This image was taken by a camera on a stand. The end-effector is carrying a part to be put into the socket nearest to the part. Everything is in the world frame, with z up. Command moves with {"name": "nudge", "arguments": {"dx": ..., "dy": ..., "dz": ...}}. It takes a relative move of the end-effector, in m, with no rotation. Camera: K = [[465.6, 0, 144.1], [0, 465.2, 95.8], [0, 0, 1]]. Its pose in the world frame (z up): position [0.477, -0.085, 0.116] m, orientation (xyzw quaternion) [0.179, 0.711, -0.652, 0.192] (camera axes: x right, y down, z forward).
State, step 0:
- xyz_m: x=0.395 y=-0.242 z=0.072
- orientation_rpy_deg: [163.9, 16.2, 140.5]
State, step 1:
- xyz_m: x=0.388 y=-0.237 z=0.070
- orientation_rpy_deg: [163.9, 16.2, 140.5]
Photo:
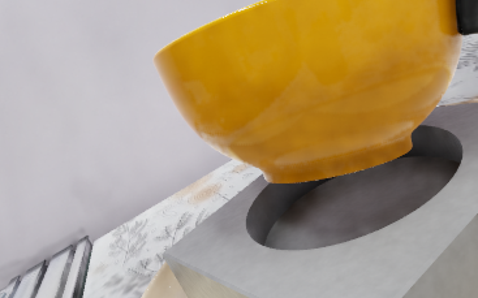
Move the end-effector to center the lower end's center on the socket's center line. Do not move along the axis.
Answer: {"name": "nudge", "arguments": {"dx": 0.000, "dy": -0.005, "dz": 0.000}}
